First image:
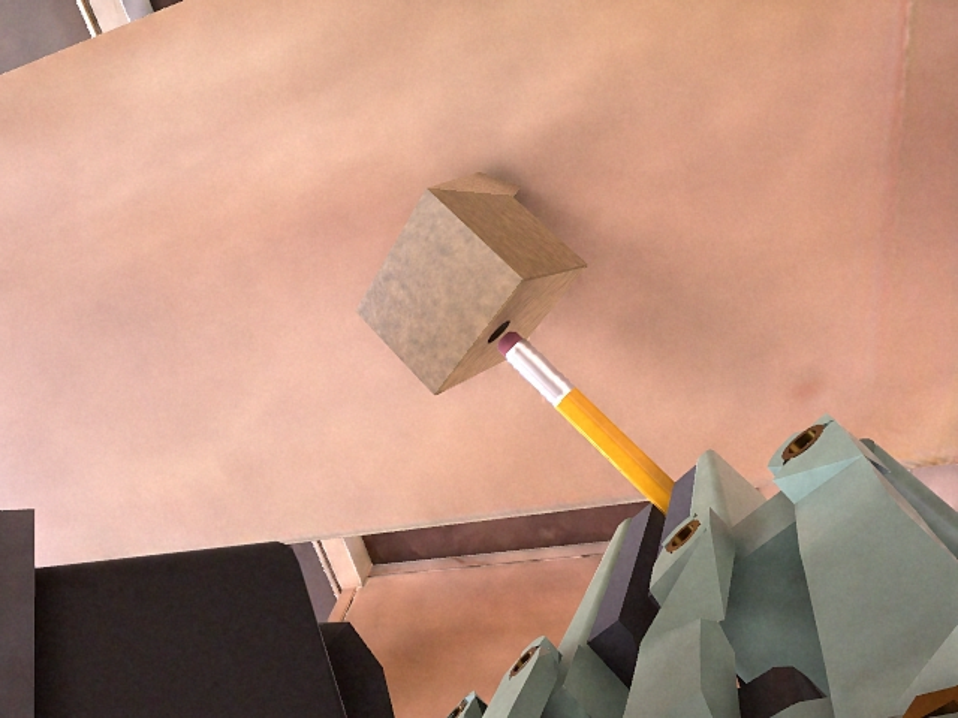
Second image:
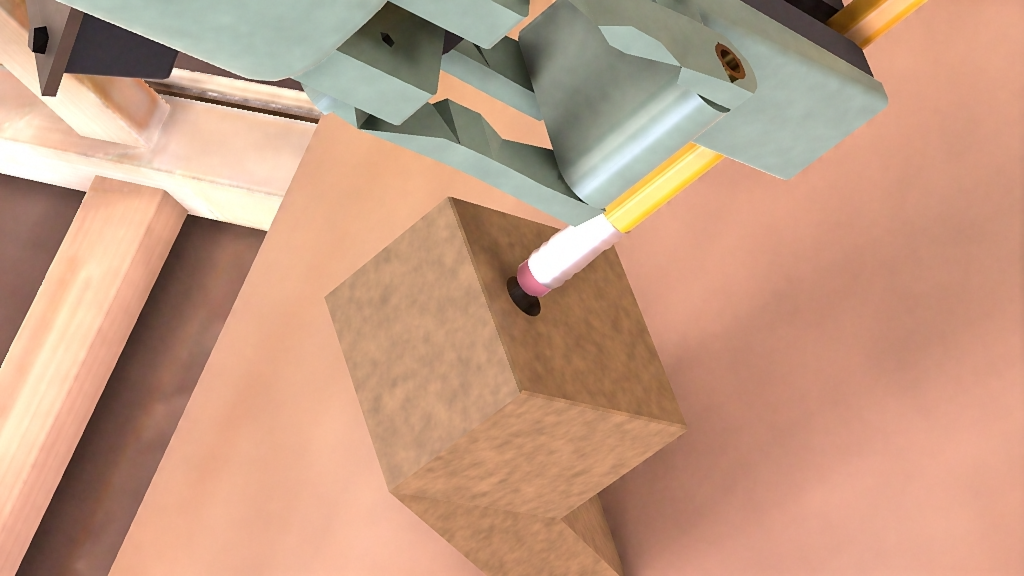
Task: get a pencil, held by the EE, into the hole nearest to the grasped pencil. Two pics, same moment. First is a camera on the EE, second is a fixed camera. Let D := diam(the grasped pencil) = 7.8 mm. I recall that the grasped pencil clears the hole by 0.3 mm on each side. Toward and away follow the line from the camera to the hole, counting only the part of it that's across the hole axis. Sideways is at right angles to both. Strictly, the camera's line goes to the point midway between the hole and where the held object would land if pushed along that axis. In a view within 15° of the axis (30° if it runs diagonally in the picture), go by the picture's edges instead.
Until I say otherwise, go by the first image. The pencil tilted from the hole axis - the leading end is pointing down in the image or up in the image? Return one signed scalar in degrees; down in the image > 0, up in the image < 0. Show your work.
Leading end at (504, 338)
50 mm back along its center line: (649, 479)
If it were straight, that would be at (648, 480)
The difference has a component of 1.7 px up in the image
At about 4.15 px/mm, that's 1.7 / 4.15 = 0.4 mm
Its tail end leans asin(0.4 / 50) = 0° that way
Final answer: 0

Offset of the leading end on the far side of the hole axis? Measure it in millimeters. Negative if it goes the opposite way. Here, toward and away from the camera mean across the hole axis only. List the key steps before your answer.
The first image: leading end at (504, 338), hole at (498, 332)
The second image: leading end at (526, 284), hole at (523, 296)
Let g be the gap along the axis, d the offset away from the first image's camera, and s the offset downward in the first image
s ≈ 0.1 mm
In the first image it looks 2.1 mm out along the axis: 0.97 g + 0.22 d = 2.1
In the second image it looks -1.4 mm across the axis (down is positive): 0.85 d + 0.52 s = -1.4
Solving: g = 2.6 mm, d = -1.7 mm
Final answer: -1.7
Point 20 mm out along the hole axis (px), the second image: (603, 234)
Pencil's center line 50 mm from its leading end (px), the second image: (735, 121)
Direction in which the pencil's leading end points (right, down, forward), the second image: [-0.69, 0.54, 0.48]
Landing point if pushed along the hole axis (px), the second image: (516, 291)
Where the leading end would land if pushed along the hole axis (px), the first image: (497, 331)
